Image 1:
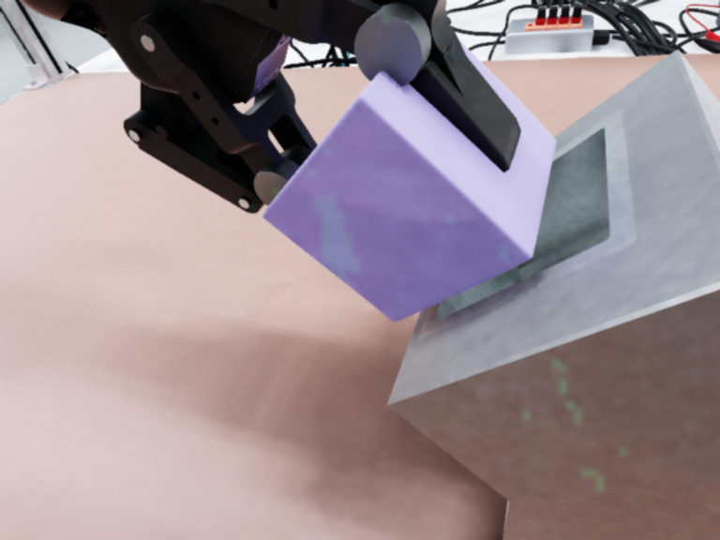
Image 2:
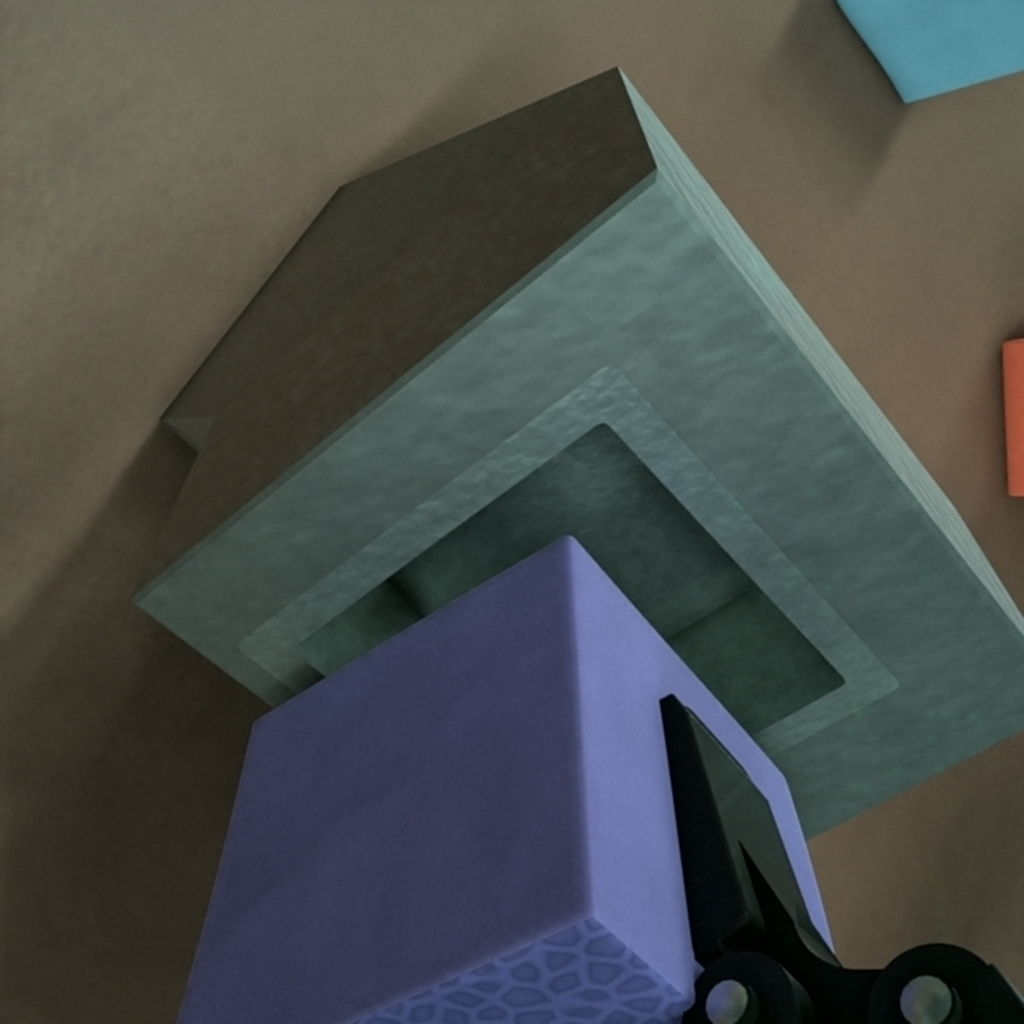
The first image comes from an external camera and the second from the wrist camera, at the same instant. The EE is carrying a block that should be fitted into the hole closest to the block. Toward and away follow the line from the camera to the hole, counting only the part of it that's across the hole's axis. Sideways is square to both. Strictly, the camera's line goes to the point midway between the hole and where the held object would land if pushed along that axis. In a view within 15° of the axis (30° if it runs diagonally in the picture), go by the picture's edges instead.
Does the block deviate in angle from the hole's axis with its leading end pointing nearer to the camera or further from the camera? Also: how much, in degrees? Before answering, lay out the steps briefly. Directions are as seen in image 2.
If it were straight, the block would be seen about 46° from end-on
It's seen about 47° from end-on
Its back end leans 47 - 46 = 1° further from the camera, so its leading end points nearer to the camera
=> nearer, 1°
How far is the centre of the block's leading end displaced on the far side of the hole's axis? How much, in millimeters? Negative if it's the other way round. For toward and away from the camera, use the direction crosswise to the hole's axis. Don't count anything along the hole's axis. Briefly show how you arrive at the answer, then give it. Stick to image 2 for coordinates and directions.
Image 2: leading end at (524, 749), hole at (572, 665)
Image 1: leading end at (474, 235), hole at (519, 225)
Let g be the gap along the axis, d the offset away from image 2's camera, and s the offset to the right in image 2
s ≈ -8.0 mm
In image 2 it looks 12.6 mm out along the axis: 0.66 g + 0.75 d + 0.03 s = 12.6
In image 1 it looks 7.8 mm out along the axis: 0.92 g - 0.17 d - 0.36 s = 7.8
Solving: g = 7.3 mm, d = 10.7 mm
=> 10.7
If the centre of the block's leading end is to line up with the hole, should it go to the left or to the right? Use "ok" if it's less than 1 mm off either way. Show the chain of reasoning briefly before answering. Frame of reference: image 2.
Leading end at (524, 749), hole at (572, 665)
Gap along the axis ≈ 7.3 mm
Pushed straight in, it lands at (524, 716)
Its miss has a component of 49.9 px to the left
Scale that way ≈ 6.22 px/mm
Offset = 49.9 / 6.22 = 8.0 mm
=> right
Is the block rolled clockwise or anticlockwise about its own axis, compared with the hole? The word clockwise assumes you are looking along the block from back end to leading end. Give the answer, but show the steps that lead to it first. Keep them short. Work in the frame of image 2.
Across its leading end, its midline runs from (379, 824) to (687, 664)
Matched to the hole, that would run from (388, 831) to (680, 655)
So it's rolled about 4° clockwise
=> clockwise
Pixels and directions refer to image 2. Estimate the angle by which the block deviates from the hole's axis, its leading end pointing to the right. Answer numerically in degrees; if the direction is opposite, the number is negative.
0
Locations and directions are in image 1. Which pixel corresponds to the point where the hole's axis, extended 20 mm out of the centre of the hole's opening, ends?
(479, 185)
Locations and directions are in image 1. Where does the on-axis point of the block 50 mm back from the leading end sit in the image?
(367, 136)
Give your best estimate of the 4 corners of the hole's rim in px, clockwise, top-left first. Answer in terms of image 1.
(467, 218), (604, 126), (610, 238), (433, 324)
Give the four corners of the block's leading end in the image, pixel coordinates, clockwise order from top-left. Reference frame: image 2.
(250, 719), (569, 529), (788, 777), (491, 915)
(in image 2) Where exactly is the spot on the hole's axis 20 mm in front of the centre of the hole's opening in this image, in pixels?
(578, 759)
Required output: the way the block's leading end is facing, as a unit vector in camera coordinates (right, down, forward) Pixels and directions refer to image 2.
[0.00, -0.56, 0.83]
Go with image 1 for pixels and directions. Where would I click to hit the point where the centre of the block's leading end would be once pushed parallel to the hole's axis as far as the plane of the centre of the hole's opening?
(488, 249)
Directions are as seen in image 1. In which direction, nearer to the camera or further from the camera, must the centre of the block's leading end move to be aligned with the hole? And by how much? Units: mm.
nearer, 3.5 mm
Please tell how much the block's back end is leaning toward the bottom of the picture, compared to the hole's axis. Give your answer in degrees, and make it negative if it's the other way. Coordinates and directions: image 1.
1
